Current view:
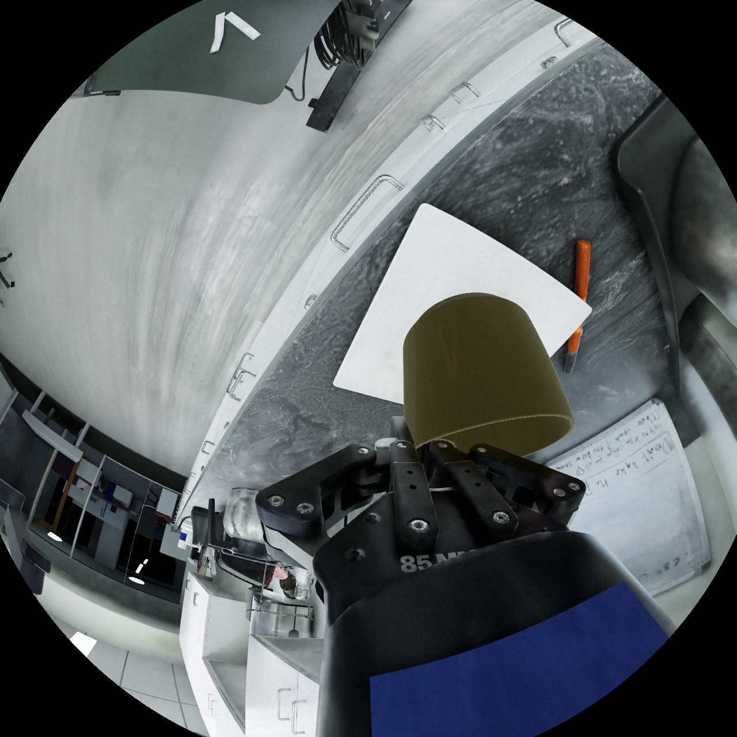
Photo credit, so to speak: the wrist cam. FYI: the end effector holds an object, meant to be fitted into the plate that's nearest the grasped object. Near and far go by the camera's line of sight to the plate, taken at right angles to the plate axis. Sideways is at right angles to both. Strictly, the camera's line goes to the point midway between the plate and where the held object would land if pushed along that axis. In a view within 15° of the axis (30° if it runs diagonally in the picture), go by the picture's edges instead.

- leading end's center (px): (465,330)
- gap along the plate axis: 11.2 mm

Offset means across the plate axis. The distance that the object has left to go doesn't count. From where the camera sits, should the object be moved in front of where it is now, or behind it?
behind

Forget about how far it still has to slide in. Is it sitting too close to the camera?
Yes
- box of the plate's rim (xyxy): [341, 207, 588, 418]
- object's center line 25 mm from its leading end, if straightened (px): (472,352)
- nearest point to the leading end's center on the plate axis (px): (471,353)

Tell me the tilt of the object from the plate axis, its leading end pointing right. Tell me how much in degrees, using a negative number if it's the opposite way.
4

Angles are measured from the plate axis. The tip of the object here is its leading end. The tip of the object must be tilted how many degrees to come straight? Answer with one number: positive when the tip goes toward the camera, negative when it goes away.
-11°
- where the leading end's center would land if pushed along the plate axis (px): (461,321)
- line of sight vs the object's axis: 53°
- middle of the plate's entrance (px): (468,344)
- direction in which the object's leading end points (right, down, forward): [-0.01, -0.84, 0.53]
